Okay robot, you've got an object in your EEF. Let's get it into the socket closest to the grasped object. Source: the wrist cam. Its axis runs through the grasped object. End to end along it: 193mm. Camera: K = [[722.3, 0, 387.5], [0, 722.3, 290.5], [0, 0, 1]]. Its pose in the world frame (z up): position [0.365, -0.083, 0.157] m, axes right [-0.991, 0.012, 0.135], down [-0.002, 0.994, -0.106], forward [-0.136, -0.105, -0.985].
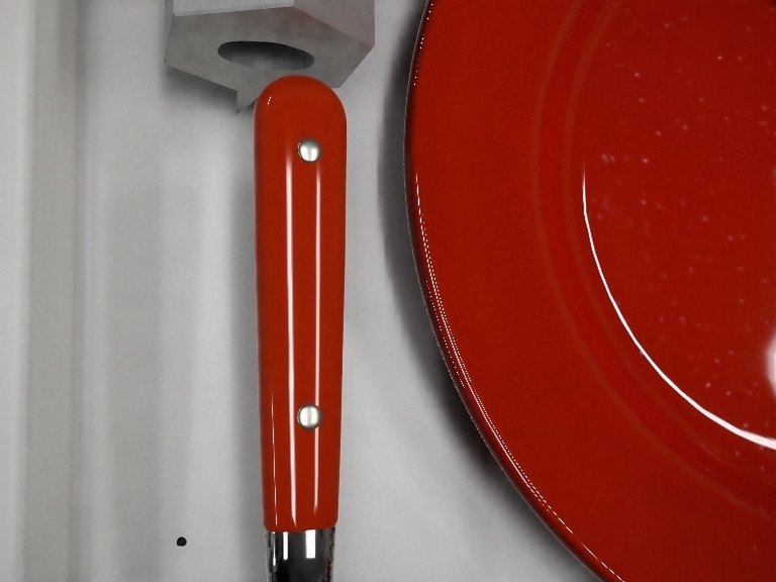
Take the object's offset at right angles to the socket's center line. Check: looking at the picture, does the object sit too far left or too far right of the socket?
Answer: Too far right
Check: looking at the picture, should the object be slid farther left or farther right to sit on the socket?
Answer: Farther left
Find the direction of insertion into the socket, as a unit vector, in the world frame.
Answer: [0.00, -1.00, 0.00]
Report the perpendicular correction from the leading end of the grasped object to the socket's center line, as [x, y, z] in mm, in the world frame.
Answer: [6.9, 0.0, -7.5]
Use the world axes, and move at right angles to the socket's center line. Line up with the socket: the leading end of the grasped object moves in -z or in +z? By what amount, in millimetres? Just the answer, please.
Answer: -z, 8 mm
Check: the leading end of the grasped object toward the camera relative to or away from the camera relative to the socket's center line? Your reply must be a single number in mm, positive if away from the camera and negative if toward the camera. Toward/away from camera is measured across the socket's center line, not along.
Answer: -8
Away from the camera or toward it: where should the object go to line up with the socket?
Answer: Away from it
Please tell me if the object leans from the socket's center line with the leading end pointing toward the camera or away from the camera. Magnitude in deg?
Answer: Away, 1 deg
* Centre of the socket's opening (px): (266, 56)
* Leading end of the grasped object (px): (300, 76)
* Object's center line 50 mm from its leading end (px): (300, 325)
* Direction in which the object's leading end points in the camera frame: [-0.01, -0.99, 0.12]
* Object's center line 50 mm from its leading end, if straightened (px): (300, 325)
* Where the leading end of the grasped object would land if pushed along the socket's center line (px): (300, 42)
